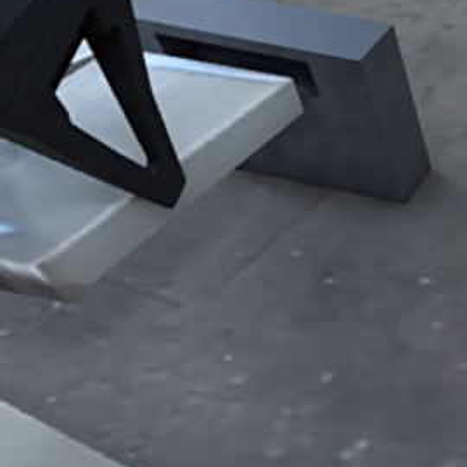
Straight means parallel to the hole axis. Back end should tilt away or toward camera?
away
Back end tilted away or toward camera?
toward
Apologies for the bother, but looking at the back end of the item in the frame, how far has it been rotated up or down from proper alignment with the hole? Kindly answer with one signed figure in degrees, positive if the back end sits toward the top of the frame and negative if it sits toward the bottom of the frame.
+3.9°
